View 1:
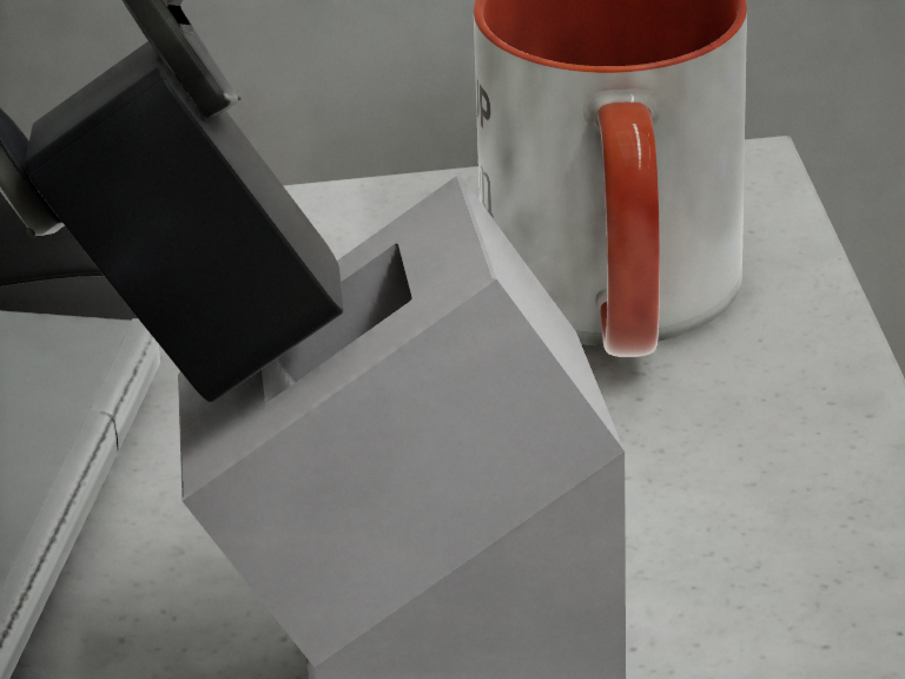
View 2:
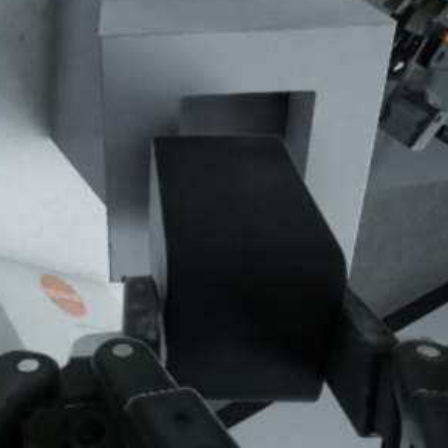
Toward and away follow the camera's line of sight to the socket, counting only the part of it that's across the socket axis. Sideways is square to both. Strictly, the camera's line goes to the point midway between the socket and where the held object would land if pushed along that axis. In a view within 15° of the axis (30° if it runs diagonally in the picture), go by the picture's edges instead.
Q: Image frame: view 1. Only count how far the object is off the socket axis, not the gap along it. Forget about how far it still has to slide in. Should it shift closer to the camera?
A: No
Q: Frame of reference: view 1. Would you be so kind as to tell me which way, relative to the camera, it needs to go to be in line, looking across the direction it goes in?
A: Away from the camera
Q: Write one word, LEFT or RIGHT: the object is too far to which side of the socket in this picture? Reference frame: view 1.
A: LEFT
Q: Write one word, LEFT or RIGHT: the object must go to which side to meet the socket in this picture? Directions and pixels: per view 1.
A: RIGHT
